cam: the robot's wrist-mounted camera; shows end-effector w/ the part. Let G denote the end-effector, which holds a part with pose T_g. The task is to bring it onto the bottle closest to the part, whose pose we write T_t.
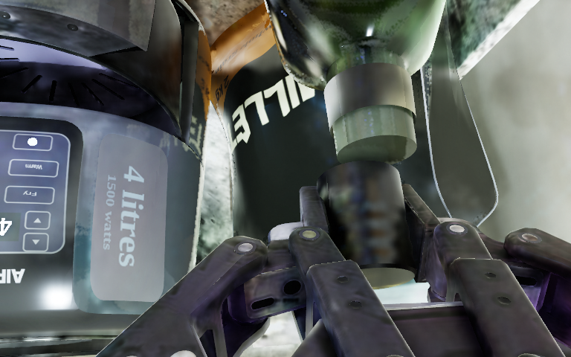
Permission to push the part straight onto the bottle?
Not yet. Tilt the part's tail end 6.8 deg farther from the camera, pivoting on its leading end. Shift the part 7.9 mm right and 12.8 mm closer to the camera. Then push it straight on.
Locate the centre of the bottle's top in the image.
[376, 153]
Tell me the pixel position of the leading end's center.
[357, 181]
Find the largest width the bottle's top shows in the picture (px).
80
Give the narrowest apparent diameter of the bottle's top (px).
31
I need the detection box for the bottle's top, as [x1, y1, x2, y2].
[337, 134, 416, 168]
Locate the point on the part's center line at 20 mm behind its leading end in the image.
[364, 231]
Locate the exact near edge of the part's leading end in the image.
[353, 161]
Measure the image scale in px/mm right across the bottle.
2.9
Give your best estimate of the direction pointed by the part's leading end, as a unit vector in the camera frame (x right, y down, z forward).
[-0.04, -0.88, 0.47]
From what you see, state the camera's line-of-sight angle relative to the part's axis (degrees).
63.1
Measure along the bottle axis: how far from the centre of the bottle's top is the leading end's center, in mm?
4.8 mm
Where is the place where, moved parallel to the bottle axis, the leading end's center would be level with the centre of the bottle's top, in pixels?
[356, 169]
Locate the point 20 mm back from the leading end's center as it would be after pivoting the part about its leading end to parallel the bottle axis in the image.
[364, 233]
